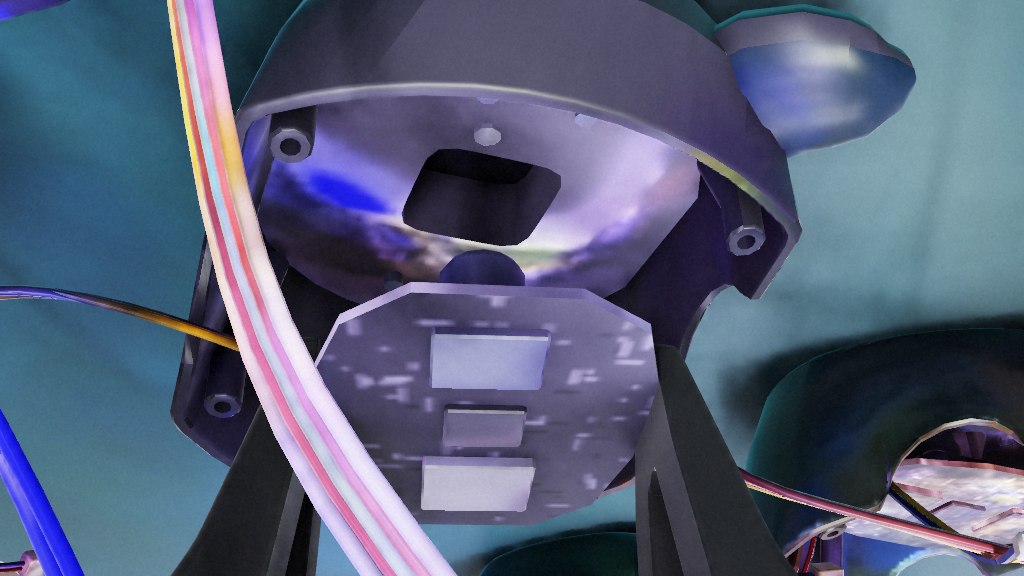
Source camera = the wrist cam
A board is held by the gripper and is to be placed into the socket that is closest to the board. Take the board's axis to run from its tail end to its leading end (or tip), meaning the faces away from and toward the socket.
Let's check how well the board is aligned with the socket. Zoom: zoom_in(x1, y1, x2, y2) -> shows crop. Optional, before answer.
zoom_in(190, 30, 690, 530)
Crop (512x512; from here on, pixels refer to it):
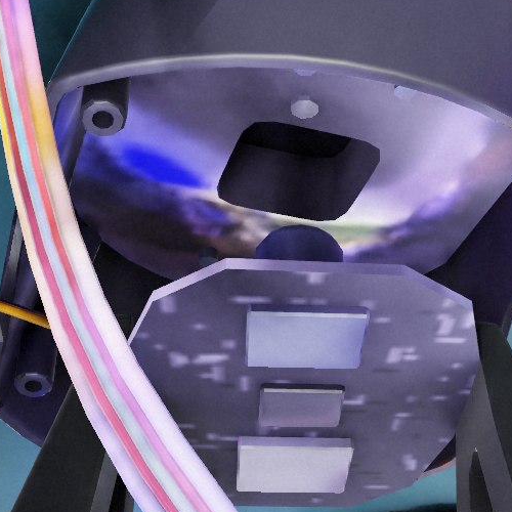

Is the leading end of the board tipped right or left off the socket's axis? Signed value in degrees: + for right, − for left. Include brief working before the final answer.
Leading end at (298,245)
20 mm back along its center line: (299,376)
If it were straight, that would be at (299,376)
The difference has a component of 0.5 px left
At about 7.89 px/mm, that's 0.5 / 7.89 = 0.1 mm
Its tail end leans asin(0.1 / 20) = 0° that way
Answer: 0

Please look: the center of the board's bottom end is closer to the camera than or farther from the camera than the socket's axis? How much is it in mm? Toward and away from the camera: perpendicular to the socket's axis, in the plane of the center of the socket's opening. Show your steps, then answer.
Leading end at (298,245), socket at (297,174)
Gap along the axis ≈ 16.0 mm
Pushed straight in, it lands at (298,153)
Its miss has a component of 20.8 px closer to the camera
Scale that way ≈ 4.24 px/mm
Offset = 20.8 / 4.24 = 4.9 mm
Answer: closer, 4.9 mm

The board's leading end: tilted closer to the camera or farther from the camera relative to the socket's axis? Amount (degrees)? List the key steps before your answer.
Leading end at (298,245)
20 mm back along its center line: (299,376)
If it were straight, that would be at (299,376)
The difference has a component of 0.2 px closer to the camera
At about 3.66 px/mm, that's 0.2 / 3.66 = 0.1 mm
Its tail end leans asin(0.1 / 20) = 0° that way
Answer: 0°

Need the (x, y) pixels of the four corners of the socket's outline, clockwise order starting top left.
(248,114), (390,145), (339,225), (209,201)

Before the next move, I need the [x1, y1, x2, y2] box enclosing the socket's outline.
[209, 114, 390, 225]

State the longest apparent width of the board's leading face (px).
87 px

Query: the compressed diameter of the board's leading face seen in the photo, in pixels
48 px

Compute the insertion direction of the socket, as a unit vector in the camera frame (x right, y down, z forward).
[-0.02, -0.84, 0.55]

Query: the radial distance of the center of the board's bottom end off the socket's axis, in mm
4.9 mm

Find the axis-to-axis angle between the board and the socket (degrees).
0°
